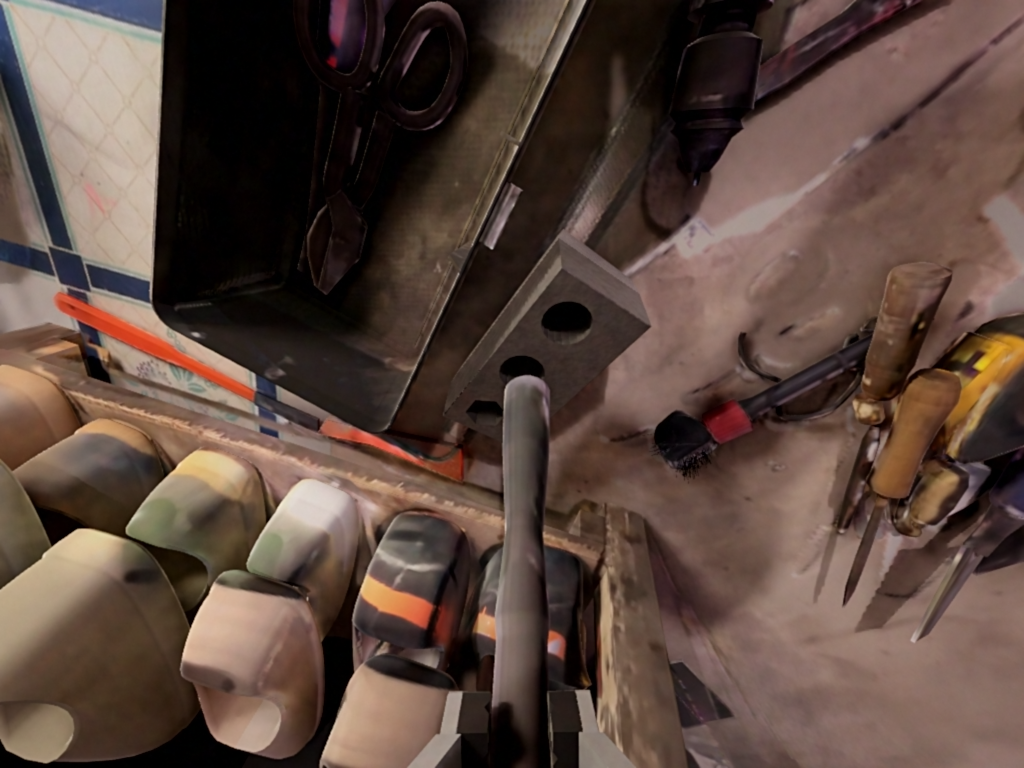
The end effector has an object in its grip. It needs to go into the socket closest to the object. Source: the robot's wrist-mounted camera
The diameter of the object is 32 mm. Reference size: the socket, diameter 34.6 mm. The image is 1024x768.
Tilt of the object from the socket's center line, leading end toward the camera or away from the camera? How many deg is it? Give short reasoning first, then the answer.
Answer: Leading end at x=527, y=385
50 mm back along its center line: x=526, y=436
If it were straight, that would be at x=525, y=438
The difference has a component of 1.9 px toward the camera
At about 1.0 px/mm, that's 1.9 / 1.0 = 1.9 mm
Its tail end leans asin(1.9 / 50) = 2° that way, so its leading end points away from the camera
Answer: away, 2°
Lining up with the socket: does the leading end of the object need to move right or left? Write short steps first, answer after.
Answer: Leading end at x=527, y=385, socket at x=521, y=373
Gap along the axis ≈ 13.1 mm
Pushed straight in, it lands at x=527, y=373
Its miss has a component of 5.9 px right
Scale that way ≈ 1.32 px/mm
Offset = 5.9 / 1.32 = 4.5 mm
Answer: left
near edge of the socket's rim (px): x=522, y=355
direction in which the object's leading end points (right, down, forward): [0.04, -0.65, 0.76]
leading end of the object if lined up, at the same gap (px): x=521, y=385
